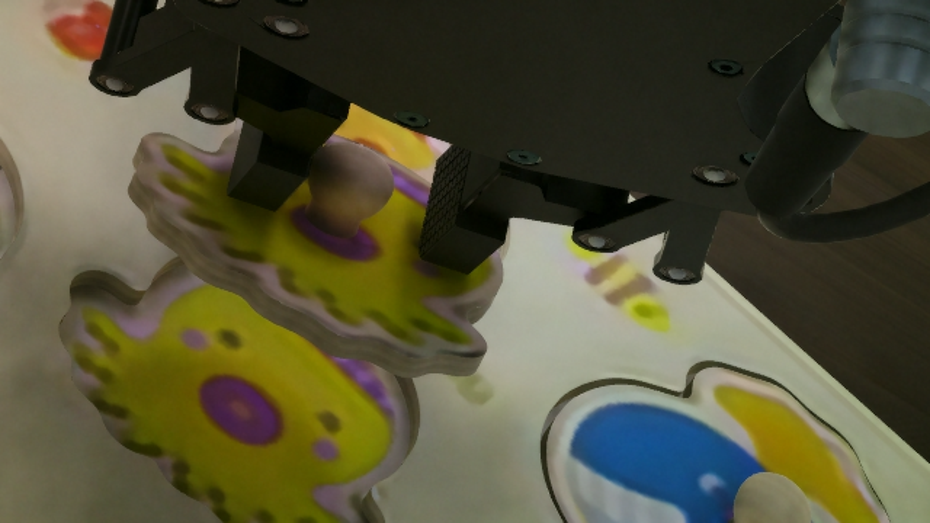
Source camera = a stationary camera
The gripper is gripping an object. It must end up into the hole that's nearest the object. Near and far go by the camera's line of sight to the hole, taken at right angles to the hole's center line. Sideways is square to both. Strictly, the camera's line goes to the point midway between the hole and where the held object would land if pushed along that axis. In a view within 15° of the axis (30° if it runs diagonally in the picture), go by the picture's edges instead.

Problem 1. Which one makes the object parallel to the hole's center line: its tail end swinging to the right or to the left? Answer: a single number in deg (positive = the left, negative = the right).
-7
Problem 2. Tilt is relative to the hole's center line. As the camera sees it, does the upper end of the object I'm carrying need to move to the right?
Yes
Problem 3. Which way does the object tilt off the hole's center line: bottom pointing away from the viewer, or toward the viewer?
Toward
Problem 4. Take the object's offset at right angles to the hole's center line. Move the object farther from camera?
No
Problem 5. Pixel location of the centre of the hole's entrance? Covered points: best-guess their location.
(249, 389)
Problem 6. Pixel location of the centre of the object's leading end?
(321, 250)
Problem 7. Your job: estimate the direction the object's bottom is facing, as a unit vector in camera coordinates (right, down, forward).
[-0.40, 0.79, 0.46]
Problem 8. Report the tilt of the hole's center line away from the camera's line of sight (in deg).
47
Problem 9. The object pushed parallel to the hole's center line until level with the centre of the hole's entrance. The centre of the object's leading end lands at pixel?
(241, 371)
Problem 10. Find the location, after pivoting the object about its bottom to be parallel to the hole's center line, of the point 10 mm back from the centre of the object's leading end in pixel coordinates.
(350, 206)
